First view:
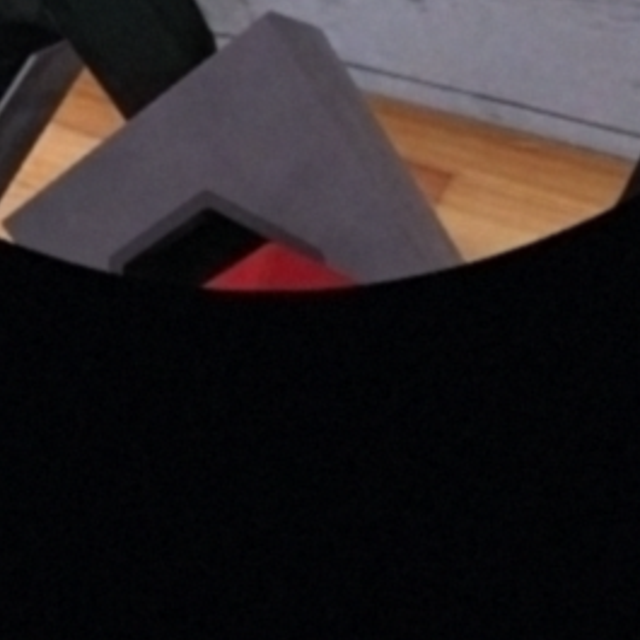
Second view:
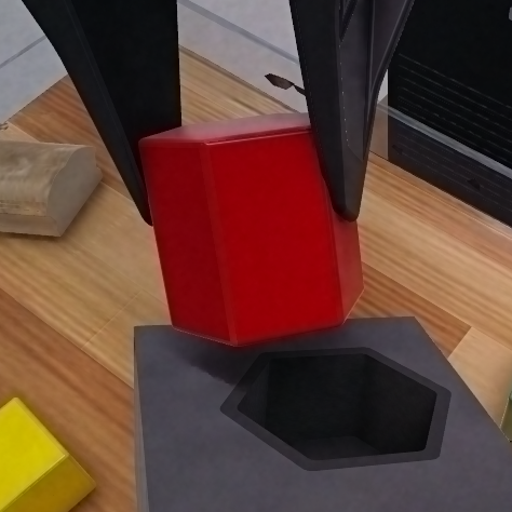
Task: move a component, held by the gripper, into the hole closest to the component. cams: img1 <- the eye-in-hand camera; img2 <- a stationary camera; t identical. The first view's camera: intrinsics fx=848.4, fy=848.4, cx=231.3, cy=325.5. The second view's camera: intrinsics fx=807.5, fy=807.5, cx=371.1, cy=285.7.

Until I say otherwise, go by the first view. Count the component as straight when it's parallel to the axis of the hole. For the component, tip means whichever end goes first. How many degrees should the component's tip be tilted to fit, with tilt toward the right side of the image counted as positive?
13°
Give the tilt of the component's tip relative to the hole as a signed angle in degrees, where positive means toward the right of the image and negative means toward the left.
-13°
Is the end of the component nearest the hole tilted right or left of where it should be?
left
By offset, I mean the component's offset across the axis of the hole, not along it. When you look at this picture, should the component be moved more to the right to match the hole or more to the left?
left
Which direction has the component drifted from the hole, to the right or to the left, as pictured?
It has drifted to the right.
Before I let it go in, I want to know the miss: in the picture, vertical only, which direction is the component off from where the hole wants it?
Down
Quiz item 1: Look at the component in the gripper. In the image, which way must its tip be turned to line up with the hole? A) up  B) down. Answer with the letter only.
B
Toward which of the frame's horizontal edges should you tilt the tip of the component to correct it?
Toward the bottom edge
